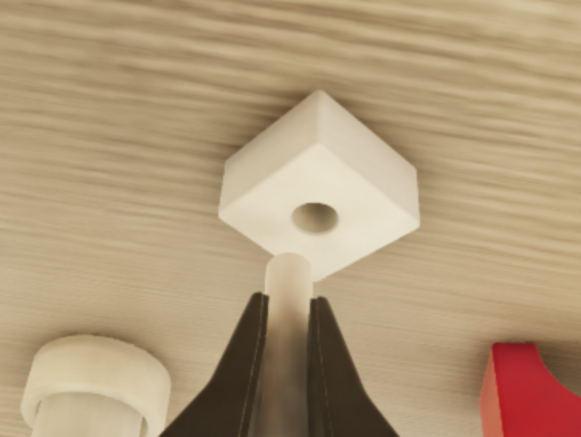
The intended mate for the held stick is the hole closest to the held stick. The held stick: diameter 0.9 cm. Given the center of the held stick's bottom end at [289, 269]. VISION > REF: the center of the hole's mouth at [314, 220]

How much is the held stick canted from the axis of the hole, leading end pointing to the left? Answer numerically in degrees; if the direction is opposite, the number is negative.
1
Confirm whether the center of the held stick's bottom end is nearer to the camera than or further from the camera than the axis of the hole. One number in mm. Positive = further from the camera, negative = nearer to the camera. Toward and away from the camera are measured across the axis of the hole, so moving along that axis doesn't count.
4
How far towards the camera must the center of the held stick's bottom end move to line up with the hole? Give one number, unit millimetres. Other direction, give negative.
4
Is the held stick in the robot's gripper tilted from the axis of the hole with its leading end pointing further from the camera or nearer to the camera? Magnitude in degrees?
Further, 11°
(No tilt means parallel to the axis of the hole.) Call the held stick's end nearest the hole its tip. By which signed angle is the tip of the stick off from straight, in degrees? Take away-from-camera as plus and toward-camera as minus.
+11°
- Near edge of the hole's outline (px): [315, 204]
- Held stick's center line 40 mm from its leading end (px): [282, 431]
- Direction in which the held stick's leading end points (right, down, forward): [0.09, -0.61, 0.79]
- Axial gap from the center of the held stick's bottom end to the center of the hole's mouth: 10 mm
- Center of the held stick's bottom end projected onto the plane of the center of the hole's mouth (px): [292, 231]
